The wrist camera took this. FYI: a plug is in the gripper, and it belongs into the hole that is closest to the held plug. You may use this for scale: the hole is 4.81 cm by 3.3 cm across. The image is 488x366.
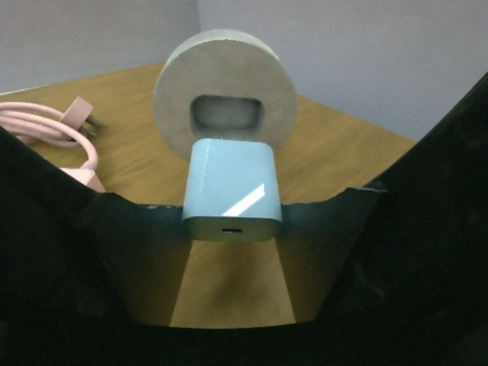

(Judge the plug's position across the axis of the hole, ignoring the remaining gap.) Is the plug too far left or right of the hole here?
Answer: right
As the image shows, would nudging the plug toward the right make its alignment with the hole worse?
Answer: Yes
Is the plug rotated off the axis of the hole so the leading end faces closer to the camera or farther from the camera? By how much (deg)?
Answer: 10° closer
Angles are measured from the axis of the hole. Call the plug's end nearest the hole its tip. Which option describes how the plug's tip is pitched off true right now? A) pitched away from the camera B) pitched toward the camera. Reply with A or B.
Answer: B
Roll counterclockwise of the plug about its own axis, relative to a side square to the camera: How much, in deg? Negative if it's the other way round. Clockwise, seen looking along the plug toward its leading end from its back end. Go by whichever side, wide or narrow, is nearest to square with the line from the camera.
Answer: -5
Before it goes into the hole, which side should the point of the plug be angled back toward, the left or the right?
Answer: It should be angled back toward the left.
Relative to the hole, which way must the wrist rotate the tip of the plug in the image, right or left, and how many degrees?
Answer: Left, 4 degrees
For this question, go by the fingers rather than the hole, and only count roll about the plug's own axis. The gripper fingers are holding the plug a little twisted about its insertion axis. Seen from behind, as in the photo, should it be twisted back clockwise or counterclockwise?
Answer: Counterclockwise
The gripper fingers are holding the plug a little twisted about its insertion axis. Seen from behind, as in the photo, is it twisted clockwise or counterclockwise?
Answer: Clockwise
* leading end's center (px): (232, 138)
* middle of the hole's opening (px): (227, 121)
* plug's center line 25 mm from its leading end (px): (232, 171)
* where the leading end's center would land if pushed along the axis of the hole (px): (230, 121)
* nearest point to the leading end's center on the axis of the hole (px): (228, 137)
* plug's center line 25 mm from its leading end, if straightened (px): (235, 165)
